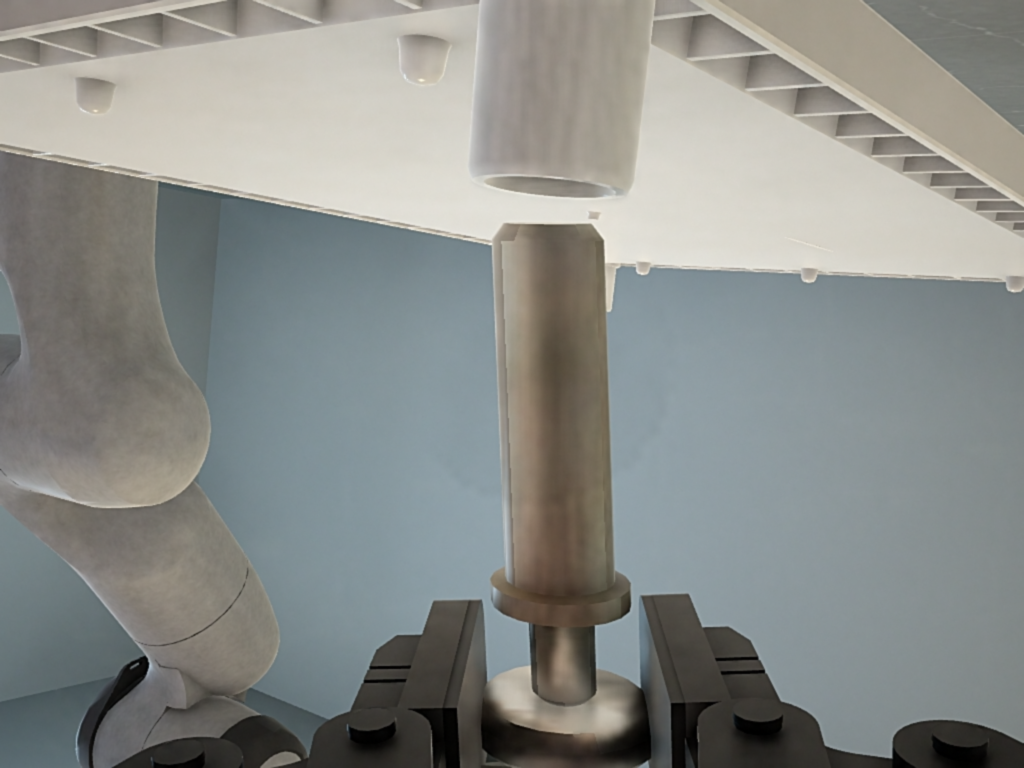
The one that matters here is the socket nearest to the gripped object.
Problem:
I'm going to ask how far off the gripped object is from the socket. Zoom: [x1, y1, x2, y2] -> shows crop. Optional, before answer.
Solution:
[320, 160, 820, 660]
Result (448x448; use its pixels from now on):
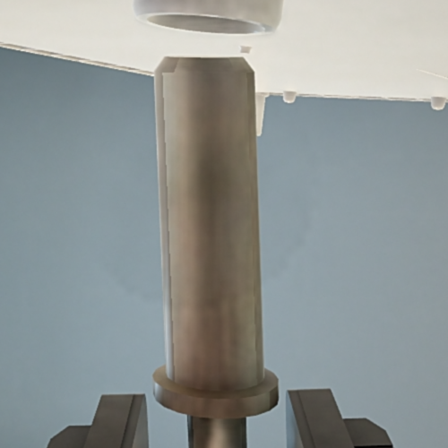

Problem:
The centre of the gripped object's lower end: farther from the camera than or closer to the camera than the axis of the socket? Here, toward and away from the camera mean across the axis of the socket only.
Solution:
Farther

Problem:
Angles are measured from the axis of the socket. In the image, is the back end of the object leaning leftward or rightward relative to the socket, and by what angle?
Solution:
Rightward, 6°

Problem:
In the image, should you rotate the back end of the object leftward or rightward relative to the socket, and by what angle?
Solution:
Leftward, 6°

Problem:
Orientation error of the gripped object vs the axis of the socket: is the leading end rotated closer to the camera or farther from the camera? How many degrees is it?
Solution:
Closer, 12°

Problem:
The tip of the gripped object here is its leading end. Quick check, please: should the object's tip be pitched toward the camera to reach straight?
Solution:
No

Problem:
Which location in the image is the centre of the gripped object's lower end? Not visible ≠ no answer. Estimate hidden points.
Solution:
[203, 53]

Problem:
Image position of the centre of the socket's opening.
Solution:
[205, 24]

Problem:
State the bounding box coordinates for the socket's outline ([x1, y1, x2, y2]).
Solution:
[150, 15, 261, 33]

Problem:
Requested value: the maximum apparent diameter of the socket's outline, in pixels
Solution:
112 px

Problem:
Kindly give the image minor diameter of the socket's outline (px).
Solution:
15 px

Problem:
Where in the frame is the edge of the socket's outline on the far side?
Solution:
[205, 31]

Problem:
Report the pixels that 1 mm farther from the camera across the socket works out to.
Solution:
1.0

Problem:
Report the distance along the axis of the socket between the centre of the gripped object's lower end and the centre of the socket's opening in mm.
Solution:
3.7 mm

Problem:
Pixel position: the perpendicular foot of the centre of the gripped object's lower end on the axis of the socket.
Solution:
[203, 52]

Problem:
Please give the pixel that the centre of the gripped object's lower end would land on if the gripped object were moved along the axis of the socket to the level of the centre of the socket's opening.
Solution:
[206, 26]
